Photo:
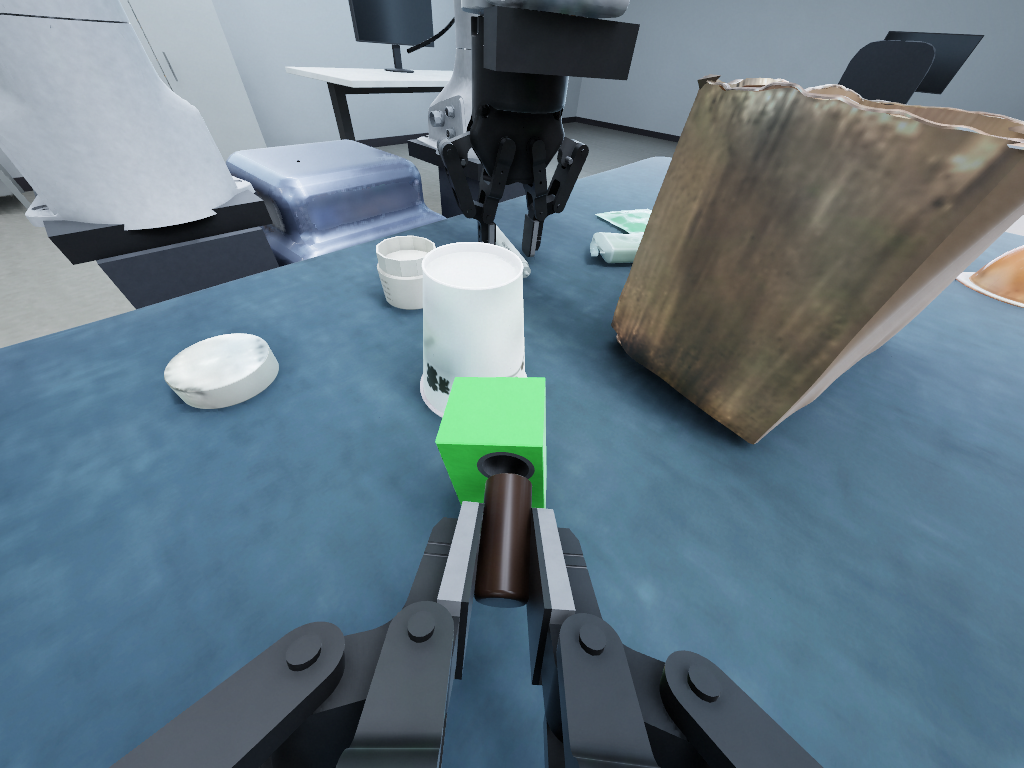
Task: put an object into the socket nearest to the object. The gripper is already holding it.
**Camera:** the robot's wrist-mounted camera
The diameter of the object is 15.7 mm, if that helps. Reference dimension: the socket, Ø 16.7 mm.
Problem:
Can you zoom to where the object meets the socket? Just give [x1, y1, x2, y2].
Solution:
[370, 400, 620, 650]
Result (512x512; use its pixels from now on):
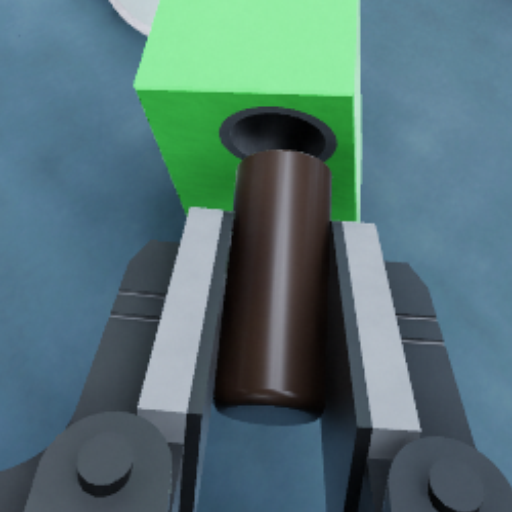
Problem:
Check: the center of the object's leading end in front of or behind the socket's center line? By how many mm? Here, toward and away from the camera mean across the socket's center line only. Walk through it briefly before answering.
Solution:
Leading end at (284, 172), socket at (277, 140)
Gap along the axis ≈ 6.9 mm
Pushed straight in, it lands at (288, 135)
Its miss has a component of 5.7 px toward the viewer
Scale that way ≈ 3.05 px/mm
Offset = 5.7 / 3.05 = 1.9 mm
Answer: In front, 1.9 mm
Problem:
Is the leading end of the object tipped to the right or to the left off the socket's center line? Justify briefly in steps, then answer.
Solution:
Leading end at (284, 172)
30 mm back along its center line: (270, 379)
If it were straight, that would be at (262, 377)
The difference has a component of 8.5 px to the right
At about 7.45 px/mm, that's 8.5 / 7.45 = 1.1 mm
Its tail end leans asin(1.1 / 30) = 2° that way, so its leading end points to the left
Answer: Left
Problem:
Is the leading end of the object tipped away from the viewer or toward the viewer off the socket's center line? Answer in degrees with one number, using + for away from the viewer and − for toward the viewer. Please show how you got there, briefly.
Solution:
If it were straight, the object would be seen about 62° from end-on
It's seen about 63° from end-on
Its tail end leans 63 - 62 = 1° away from the viewer, so its leading end points toward the viewer
Answer: -1
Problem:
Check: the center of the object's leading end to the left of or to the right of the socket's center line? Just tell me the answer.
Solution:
Right
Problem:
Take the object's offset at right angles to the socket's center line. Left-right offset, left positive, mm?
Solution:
-1.7 mm
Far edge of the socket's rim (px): (275, 164)
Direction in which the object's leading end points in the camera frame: [0.06, -0.72, 0.69]
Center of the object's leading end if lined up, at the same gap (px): (273, 176)
